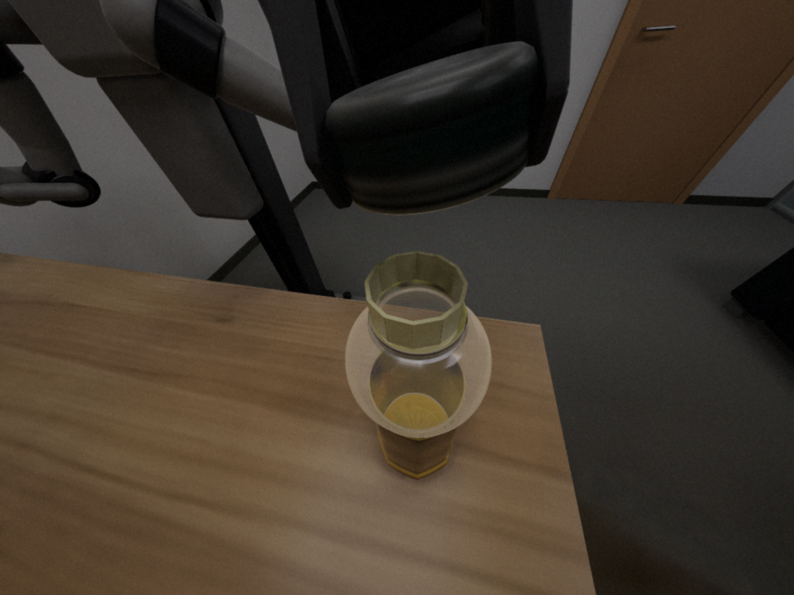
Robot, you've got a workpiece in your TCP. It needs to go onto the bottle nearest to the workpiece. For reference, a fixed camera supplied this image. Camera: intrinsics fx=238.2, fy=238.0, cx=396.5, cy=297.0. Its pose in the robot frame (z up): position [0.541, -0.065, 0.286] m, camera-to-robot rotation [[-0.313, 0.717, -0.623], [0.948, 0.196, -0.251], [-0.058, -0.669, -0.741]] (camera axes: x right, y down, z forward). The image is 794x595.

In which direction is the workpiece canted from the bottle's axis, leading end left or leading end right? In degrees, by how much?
10 degrees right
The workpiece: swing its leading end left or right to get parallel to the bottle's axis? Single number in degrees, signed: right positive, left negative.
-10
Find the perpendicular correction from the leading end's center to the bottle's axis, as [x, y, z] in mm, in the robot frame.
[3.9, -3.3, 0.0]
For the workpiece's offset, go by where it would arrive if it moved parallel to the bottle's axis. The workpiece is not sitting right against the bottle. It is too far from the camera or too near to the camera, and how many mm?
Too far from the camera, by 3.0 mm.
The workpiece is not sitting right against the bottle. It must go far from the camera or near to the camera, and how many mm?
Near to the camera, by 3.0 mm.
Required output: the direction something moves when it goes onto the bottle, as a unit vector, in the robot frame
[0.00, 0.00, -1.00]
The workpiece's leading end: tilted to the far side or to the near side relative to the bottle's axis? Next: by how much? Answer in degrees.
1 degree to the near side
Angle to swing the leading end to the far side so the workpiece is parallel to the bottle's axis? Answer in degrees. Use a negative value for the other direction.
1
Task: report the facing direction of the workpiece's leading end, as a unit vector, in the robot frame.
[-0.03, 0.18, -0.98]
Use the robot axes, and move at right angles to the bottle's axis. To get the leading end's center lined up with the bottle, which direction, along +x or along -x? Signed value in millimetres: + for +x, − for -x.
3.9
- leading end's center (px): x=432, y=170
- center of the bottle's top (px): x=415, y=282
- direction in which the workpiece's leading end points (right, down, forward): [0.24, 0.67, 0.70]
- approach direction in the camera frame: [0.06, 0.67, 0.74]
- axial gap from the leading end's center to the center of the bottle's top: 35.4 mm
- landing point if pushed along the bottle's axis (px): x=426, y=276
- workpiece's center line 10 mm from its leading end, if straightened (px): x=434, y=121
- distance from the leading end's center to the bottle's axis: 5.1 mm
